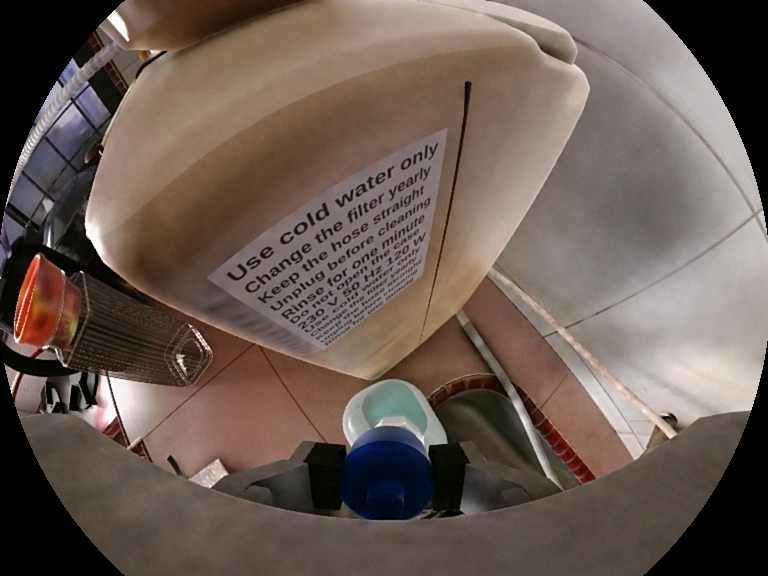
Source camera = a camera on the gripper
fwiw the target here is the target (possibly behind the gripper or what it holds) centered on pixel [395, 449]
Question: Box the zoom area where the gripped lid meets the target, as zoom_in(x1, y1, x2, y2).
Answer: zoom_in(300, 390, 450, 540)
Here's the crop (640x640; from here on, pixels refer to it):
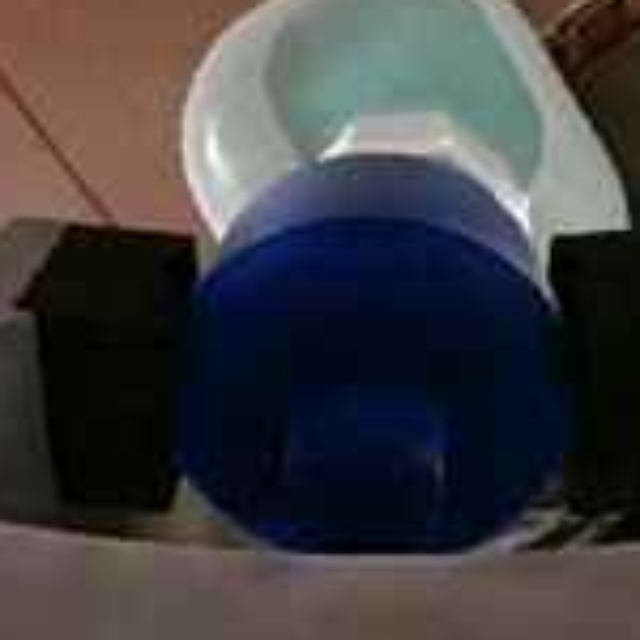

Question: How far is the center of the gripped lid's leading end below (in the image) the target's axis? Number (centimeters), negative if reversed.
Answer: 0.37

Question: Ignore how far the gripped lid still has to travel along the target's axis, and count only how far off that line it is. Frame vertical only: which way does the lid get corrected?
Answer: Toward the top

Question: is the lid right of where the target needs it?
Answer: no

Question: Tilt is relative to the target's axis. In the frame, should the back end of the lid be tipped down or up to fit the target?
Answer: up

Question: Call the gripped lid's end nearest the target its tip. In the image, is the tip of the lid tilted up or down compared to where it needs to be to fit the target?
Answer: up
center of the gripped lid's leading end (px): [375, 302]
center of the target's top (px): [407, 255]
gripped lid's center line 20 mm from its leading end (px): [369, 389]
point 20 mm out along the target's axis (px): [408, 316]

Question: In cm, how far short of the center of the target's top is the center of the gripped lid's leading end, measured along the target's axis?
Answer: Unclear when looking along the axis: probably 0.00 to 1.00 cm. A look from the side would settle it.
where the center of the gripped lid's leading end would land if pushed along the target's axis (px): [376, 292]
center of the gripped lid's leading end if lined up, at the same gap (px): [407, 264]
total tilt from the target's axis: 3°
